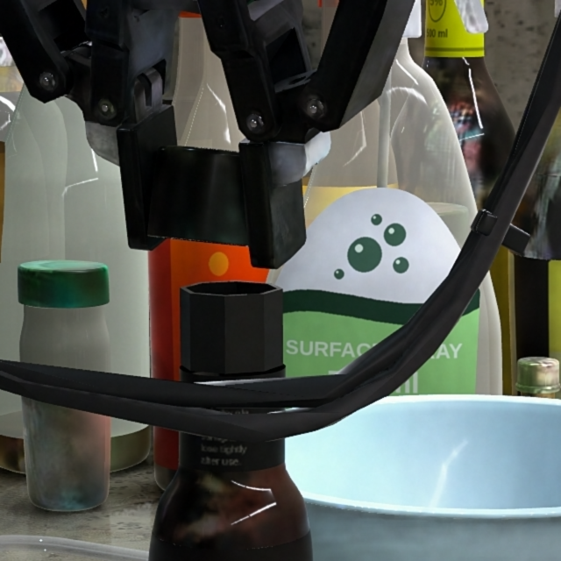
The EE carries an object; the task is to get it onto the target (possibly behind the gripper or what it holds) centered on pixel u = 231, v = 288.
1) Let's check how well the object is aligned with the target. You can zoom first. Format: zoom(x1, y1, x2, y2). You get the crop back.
zoom(70, 70, 340, 340)
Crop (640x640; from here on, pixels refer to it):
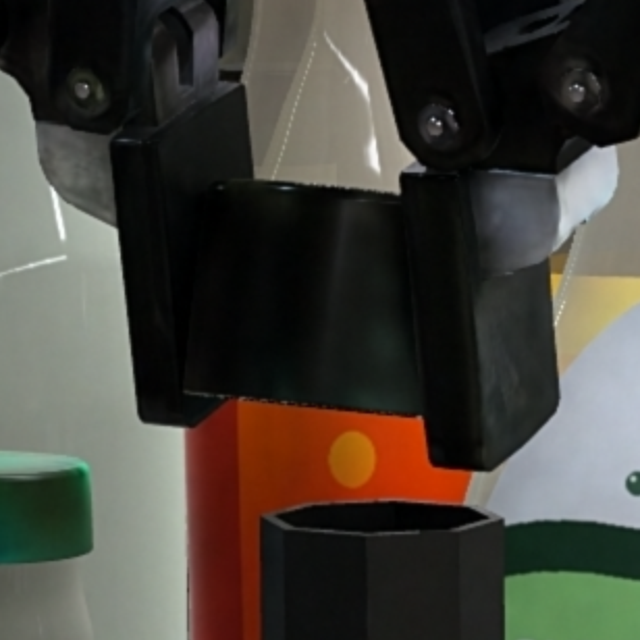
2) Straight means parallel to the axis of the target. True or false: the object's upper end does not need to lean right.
true
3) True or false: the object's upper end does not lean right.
false
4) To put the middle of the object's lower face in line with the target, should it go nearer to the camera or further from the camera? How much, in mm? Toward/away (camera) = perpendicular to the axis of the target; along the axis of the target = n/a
2.9 mm nearer
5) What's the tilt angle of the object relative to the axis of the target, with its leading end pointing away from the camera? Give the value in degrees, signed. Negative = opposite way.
-7
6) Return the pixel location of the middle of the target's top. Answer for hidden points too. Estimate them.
(382,516)
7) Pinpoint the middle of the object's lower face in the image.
(325,409)
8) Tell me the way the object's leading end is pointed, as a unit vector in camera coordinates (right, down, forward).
[-0.11, 0.99, 0.01]
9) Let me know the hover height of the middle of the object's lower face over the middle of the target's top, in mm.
12.5
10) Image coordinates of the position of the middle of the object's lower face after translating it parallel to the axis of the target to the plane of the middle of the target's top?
(326,513)
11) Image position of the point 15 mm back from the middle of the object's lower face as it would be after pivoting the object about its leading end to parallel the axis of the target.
(324,283)
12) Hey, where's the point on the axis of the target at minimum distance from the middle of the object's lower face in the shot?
(381,412)
